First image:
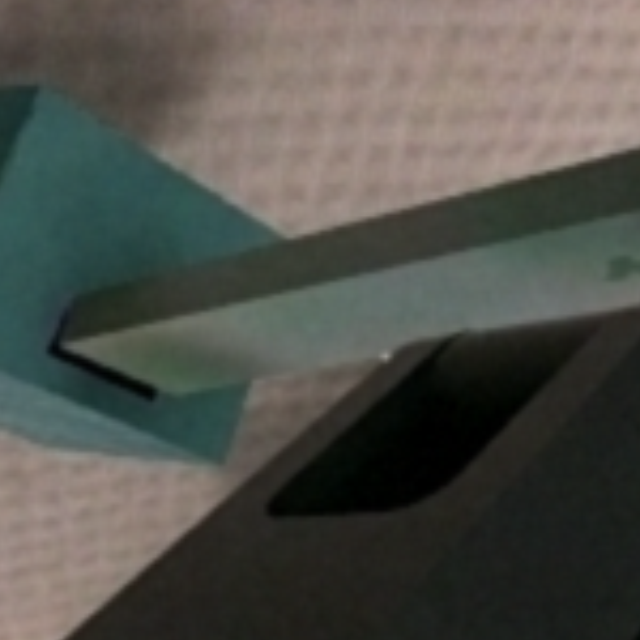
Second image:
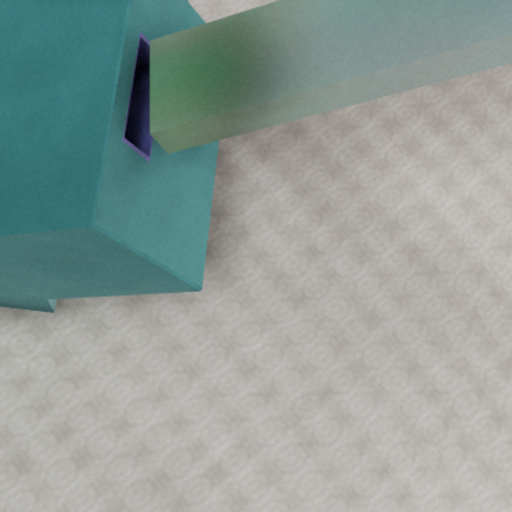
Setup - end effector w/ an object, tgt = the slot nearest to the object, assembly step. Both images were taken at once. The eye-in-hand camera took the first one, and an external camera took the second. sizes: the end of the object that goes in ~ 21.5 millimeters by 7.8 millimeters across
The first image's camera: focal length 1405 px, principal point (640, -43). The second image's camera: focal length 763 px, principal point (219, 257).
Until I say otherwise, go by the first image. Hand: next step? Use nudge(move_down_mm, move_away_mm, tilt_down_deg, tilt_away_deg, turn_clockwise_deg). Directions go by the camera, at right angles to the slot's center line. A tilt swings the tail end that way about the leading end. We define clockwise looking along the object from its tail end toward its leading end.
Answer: nudge(0.9, -0.3, 9, 8, -1)
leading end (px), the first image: (126, 346)
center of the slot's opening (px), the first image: (112, 351)
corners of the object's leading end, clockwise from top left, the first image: (75, 295), (190, 346), (174, 395), (56, 345)
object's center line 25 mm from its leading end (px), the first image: (230, 322)
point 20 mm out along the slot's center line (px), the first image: (206, 356)
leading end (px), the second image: (158, 97)
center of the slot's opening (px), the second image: (144, 96)
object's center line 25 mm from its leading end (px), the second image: (280, 61)
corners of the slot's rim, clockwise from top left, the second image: (140, 36), (163, 59), (149, 157), (124, 137)
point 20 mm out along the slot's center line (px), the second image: (235, 78)
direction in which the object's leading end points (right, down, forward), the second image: [-0.93, 0.19, 0.32]
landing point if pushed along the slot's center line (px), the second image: (147, 99)
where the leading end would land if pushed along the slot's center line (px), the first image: (114, 345)
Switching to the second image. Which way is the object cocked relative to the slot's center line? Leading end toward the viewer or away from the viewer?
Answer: toward
